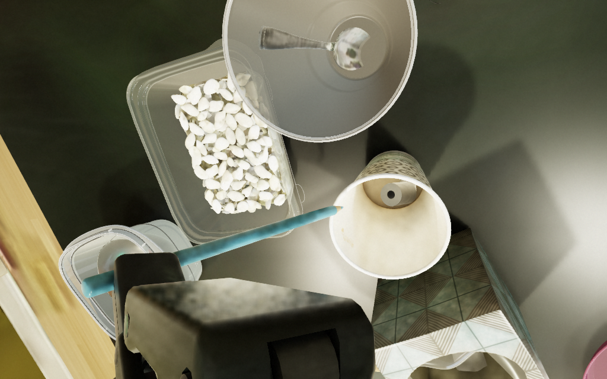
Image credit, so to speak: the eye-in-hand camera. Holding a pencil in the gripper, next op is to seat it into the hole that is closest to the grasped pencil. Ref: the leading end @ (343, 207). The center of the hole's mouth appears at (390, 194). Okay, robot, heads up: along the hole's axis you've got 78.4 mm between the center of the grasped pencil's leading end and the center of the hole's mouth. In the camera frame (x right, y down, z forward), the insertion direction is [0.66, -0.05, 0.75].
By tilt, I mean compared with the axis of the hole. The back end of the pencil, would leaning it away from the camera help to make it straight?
Yes
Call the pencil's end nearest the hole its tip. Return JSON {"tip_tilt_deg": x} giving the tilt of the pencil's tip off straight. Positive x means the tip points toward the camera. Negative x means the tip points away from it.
{"tip_tilt_deg": -3.7}
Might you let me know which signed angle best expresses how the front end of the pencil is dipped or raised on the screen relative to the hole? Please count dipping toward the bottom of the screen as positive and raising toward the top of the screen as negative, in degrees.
-4.8°
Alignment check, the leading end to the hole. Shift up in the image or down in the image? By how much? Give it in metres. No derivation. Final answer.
0.0049 m up
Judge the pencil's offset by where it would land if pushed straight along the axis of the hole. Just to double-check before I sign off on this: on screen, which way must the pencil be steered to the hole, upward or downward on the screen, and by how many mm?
Upward, 4.9 mm
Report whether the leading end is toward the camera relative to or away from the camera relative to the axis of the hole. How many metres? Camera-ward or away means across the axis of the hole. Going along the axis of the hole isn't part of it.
0.0007 m toward
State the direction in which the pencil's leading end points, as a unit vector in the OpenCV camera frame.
[0.59, -0.12, 0.80]
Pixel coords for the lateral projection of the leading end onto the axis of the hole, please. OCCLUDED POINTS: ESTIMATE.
(341, 200)
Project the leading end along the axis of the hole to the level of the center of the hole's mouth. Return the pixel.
(392, 199)
